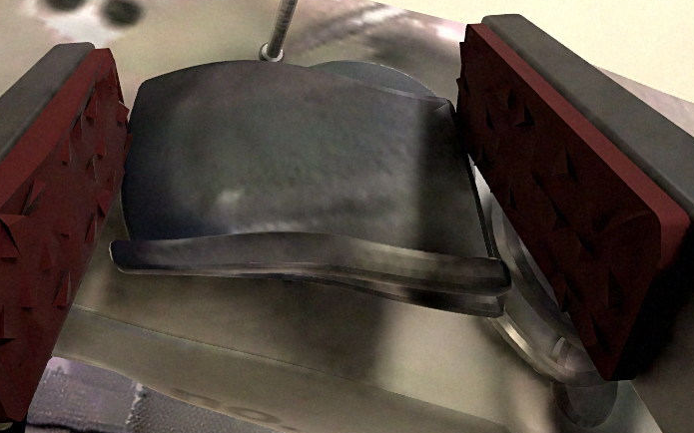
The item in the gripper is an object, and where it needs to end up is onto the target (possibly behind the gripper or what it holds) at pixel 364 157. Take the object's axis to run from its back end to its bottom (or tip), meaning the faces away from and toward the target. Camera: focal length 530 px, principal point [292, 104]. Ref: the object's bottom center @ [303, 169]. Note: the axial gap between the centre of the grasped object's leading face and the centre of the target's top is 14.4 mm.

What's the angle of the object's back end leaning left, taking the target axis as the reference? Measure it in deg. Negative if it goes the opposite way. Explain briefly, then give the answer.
Bottom at [303, 169]
10 mm back along its center line: [302, 138]
If it were straight, that would be at [318, 145]
The difference has a component of 16.4 px left
At about 8.18 px/mm, that's 16.4 / 8.18 = 2.0 mm
Its back end leans asin(2.0 / 10) = 12° that way, so its bottom points right
Answer: 12

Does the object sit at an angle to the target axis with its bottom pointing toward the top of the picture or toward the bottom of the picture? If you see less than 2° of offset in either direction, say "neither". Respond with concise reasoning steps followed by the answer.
Bottom at [303, 169]
10 mm back along its center line: [302, 138]
If it were straight, that would be at [318, 145]
The difference has a component of 6.4 px toward the top of the picture
At about 7.82 px/mm, that's 6.4 / 7.82 = 0.8 mm
Its back end leans asin(0.8 / 10) = 5° that way, so its bottom points toward the bottom of the picture
Answer: down

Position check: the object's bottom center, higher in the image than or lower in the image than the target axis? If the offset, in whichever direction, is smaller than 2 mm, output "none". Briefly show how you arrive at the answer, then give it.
Bottom at [303, 169], target at [364, 157]
Gap along the axis ≈ 14.4 mm
Pushed straight on, it lands at [286, 196]
Its miss has a component of 43.2 px toward the bottom of the picture
Scale that way ≈ 5.82 px/mm
Offset = 43.2 / 5.82 = 7.4 mm
Answer: lower
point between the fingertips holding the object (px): [291, 91]
